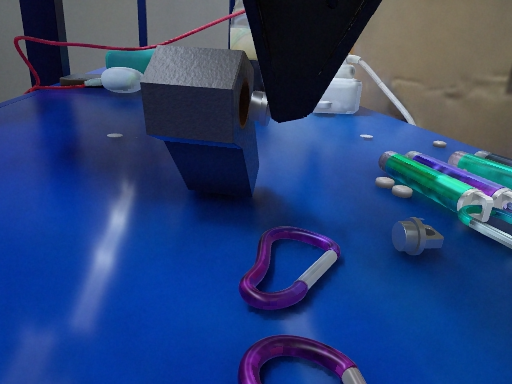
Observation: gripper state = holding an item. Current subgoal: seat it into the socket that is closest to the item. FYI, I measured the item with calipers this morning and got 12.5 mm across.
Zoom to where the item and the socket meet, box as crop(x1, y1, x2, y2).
crop(200, 50, 300, 150)
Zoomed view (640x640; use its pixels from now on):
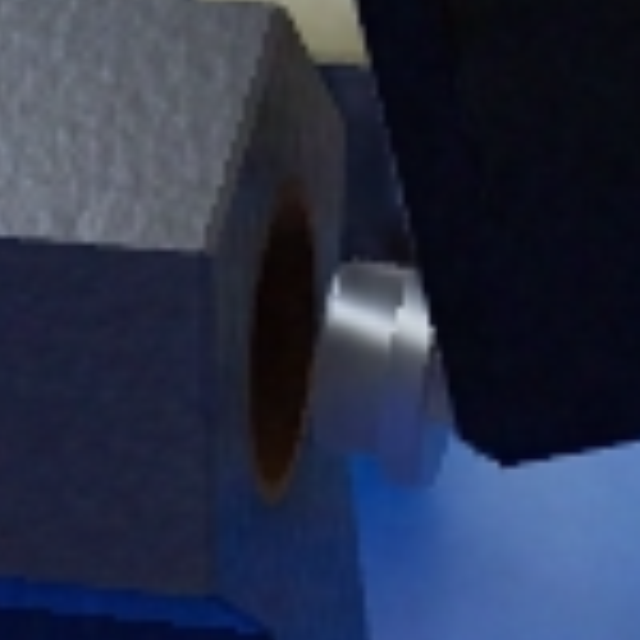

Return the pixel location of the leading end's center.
(332, 353)

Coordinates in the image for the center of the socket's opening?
(284, 342)

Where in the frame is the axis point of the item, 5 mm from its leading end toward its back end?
(424, 369)

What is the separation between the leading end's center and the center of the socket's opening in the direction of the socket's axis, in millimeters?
3.0 mm

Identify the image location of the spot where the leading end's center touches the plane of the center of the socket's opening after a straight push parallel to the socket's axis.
(277, 348)

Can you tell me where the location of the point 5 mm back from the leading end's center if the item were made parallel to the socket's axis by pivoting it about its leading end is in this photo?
(425, 361)

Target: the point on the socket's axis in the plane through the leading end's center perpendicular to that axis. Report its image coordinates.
(339, 347)

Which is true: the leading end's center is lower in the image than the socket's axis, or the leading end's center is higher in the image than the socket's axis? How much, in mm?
lower, 0.3 mm

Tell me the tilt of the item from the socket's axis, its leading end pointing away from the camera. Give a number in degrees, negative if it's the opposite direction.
0

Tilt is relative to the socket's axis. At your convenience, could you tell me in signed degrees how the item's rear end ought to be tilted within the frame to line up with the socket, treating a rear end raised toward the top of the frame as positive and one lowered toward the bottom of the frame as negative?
+5°

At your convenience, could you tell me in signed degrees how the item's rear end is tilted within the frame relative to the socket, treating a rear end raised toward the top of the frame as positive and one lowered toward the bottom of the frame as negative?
-5°
